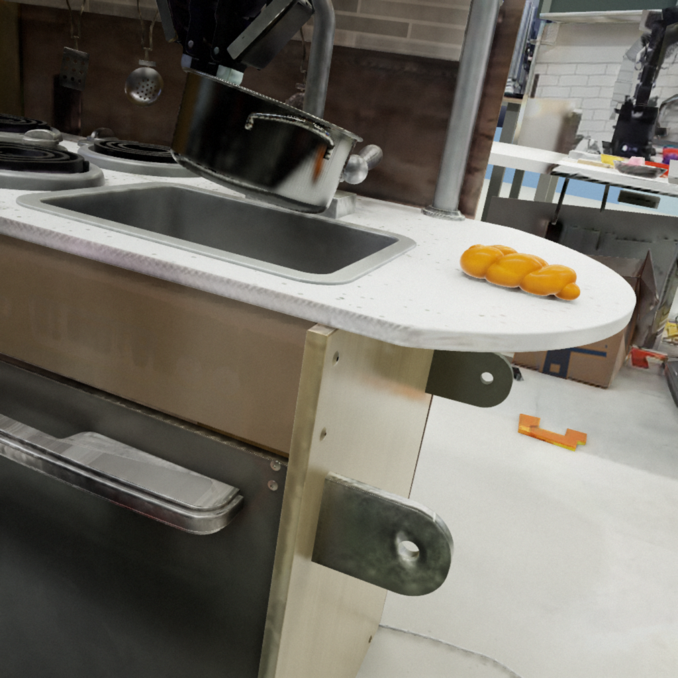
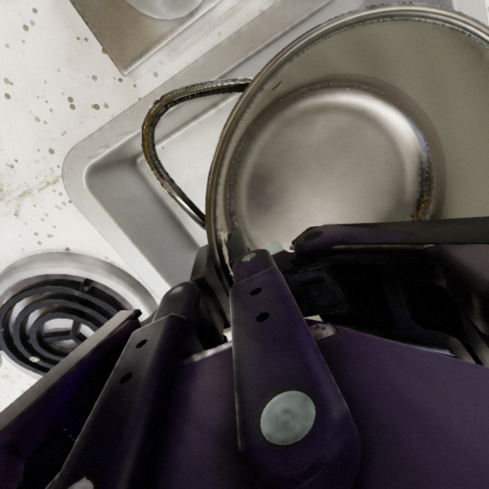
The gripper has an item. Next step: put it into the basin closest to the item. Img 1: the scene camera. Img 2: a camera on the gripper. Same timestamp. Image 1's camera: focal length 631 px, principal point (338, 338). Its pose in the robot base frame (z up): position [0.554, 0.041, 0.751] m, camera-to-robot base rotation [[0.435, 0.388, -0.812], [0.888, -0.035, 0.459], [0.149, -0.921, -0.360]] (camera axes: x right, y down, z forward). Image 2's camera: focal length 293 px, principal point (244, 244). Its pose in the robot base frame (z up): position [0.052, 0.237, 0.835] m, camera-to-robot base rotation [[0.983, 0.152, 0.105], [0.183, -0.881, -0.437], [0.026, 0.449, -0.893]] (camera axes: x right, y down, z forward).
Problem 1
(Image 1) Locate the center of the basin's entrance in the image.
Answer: (230, 220)
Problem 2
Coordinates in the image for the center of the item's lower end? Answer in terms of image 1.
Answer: (248, 189)
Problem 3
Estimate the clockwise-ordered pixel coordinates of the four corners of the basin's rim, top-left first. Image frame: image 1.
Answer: (28, 198), (171, 183), (404, 238), (323, 277)
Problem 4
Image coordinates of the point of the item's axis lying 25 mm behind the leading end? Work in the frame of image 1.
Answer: (259, 155)
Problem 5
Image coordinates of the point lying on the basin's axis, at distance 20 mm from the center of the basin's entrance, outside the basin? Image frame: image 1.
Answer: (232, 193)
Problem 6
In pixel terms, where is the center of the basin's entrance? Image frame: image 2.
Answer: (294, 192)
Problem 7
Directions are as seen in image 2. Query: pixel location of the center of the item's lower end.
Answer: (326, 197)
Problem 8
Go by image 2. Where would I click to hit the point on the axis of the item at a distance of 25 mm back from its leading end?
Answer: (345, 202)
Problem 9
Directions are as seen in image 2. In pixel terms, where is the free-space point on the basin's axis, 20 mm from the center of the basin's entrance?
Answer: (300, 202)
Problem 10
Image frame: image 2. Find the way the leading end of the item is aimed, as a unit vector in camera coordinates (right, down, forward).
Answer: [-0.08, -0.24, 0.97]
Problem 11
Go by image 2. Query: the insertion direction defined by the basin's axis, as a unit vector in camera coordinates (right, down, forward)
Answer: [-0.03, -0.45, 0.89]
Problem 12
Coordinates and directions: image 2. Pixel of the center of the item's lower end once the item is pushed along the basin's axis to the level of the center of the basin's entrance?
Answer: (315, 185)
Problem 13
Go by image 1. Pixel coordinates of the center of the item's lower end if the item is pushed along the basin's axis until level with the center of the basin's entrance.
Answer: (244, 224)
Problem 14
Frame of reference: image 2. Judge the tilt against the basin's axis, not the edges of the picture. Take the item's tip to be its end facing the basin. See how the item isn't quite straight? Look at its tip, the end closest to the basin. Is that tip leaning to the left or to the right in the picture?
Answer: Left
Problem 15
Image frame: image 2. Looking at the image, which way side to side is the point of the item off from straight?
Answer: Left
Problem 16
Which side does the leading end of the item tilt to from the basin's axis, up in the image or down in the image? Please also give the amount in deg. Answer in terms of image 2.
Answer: 13 deg down
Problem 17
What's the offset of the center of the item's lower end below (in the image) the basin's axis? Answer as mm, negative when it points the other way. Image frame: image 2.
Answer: -4.7
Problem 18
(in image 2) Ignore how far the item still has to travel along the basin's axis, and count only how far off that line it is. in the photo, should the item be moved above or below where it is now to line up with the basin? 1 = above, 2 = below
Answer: 2
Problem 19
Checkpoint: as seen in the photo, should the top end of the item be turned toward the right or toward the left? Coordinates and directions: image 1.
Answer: left
